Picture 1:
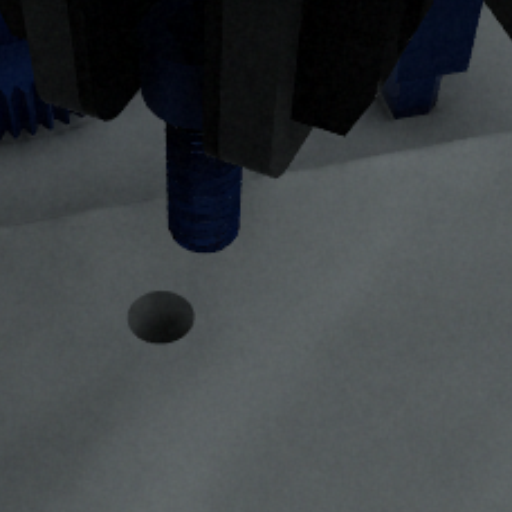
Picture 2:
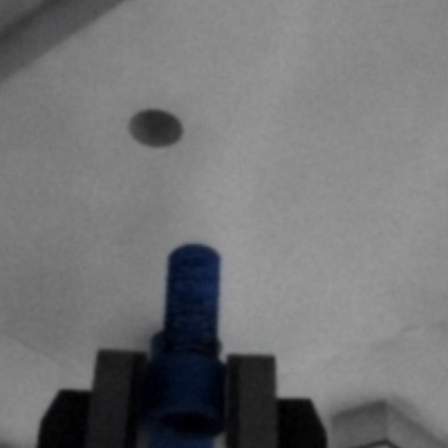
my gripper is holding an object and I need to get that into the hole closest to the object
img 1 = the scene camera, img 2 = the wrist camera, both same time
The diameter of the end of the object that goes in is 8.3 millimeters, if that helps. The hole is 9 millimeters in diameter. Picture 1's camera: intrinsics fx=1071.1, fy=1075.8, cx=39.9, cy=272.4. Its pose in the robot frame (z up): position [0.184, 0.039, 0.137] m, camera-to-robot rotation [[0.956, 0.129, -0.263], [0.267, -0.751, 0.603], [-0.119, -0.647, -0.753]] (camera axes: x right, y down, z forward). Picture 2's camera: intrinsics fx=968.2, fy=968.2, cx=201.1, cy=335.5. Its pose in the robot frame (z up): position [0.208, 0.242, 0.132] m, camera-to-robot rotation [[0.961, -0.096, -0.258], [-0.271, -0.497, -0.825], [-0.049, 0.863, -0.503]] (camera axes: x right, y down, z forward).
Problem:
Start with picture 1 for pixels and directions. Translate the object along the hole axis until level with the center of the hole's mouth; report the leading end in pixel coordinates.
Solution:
(204, 350)

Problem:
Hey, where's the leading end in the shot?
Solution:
(203, 226)

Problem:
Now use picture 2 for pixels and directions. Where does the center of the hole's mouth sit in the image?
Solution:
(155, 129)

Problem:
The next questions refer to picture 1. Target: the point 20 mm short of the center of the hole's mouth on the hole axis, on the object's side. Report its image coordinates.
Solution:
(154, 215)

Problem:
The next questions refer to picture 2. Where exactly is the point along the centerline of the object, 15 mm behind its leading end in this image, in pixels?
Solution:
(188, 339)

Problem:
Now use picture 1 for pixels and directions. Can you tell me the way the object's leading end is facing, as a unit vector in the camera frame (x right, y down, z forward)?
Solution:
[0.12, 0.64, 0.75]

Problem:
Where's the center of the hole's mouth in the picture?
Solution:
(160, 316)

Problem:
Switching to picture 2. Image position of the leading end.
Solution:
(194, 257)

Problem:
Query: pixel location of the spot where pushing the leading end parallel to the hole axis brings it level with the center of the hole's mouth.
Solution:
(201, 141)

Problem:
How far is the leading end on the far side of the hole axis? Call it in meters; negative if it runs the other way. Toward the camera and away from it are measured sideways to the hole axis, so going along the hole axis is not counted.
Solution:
0.0019

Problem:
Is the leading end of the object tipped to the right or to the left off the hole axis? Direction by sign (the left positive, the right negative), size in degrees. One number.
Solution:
0

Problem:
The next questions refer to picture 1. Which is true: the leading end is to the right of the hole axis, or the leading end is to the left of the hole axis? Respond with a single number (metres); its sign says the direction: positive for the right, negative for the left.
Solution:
0.0057

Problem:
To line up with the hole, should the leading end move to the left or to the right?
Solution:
left
